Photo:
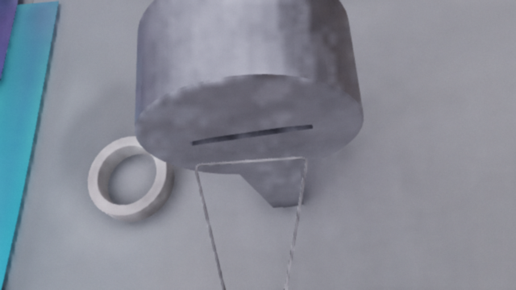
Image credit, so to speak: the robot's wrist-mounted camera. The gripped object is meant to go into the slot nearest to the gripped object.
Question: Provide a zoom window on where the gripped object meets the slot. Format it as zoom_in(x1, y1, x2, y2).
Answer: zoom_in(120, 70, 340, 290)
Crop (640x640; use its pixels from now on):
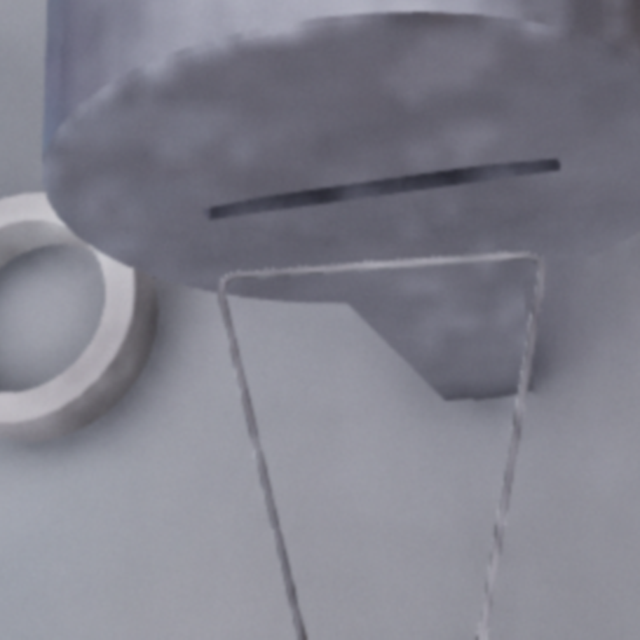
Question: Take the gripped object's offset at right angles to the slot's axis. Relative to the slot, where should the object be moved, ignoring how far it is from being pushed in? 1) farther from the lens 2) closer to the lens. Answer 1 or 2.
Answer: 2
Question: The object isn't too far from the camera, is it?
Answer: Yes, it is.
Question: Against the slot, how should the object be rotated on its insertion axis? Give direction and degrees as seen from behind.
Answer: Anticlockwise 7.9°
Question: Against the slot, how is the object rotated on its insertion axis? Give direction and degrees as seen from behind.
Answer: Clockwise 7.9°
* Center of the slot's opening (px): (378, 188)
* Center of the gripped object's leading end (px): (380, 260)
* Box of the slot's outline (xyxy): [203, 160, 560, 217]
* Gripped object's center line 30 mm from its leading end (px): (390, 490)
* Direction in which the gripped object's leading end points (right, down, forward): [-0.05, -0.91, 0.41]
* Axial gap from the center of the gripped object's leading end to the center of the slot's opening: 6 mm
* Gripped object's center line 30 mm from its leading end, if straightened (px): (394, 490)
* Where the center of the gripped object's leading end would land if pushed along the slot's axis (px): (377, 219)
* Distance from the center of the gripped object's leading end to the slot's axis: 10 mm
